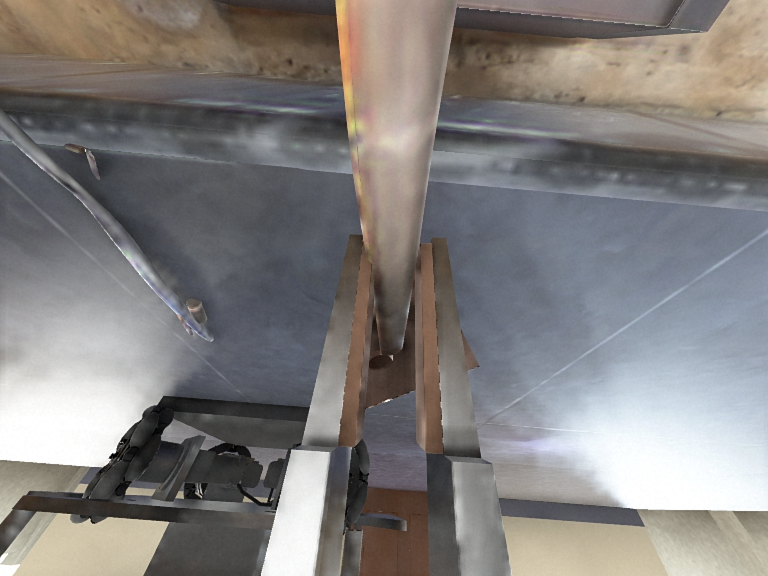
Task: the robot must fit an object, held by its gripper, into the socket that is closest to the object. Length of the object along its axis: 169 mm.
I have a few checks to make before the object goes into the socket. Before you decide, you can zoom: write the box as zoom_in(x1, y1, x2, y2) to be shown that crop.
zoom_in(340, 300, 440, 400)
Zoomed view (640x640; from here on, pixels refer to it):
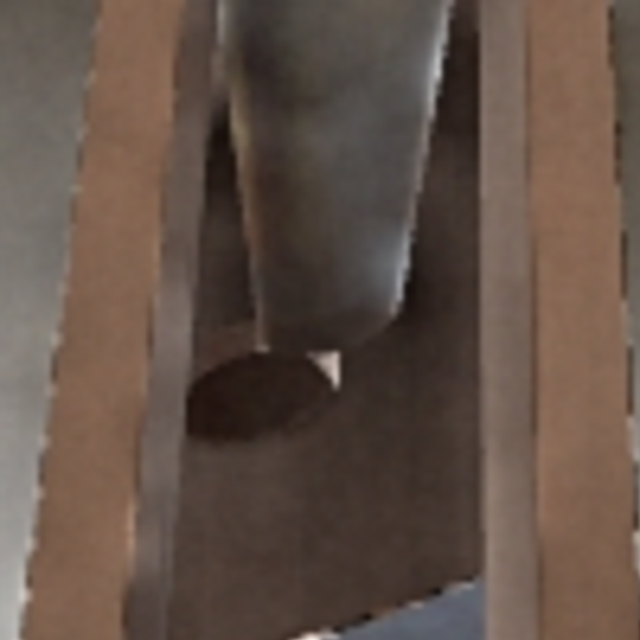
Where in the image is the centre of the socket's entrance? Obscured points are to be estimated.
[251, 380]
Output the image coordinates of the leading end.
[328, 324]
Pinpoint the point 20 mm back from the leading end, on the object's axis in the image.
[335, 196]
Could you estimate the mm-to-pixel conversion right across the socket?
13.6
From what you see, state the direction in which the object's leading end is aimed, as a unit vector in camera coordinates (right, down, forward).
[0.00, 0.63, 0.78]
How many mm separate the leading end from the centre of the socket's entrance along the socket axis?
Can't tell exactly from nearly end-on: probably 0 to 5 mm. A side view would settle it.
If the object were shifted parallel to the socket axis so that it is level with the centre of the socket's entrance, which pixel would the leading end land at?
[328, 325]
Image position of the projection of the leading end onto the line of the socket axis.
[251, 379]
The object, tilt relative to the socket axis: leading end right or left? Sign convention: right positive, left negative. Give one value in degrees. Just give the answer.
1
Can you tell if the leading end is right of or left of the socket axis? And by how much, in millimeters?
6 mm right
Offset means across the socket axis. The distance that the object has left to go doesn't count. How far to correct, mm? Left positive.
6 mm
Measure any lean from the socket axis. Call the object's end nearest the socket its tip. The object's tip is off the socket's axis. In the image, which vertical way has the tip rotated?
Down
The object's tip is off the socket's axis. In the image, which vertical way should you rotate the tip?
Up
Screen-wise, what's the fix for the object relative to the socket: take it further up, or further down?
Take it further down on the screen.
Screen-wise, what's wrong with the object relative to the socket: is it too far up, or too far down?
It's too far up on the screen.
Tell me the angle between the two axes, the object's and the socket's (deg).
11
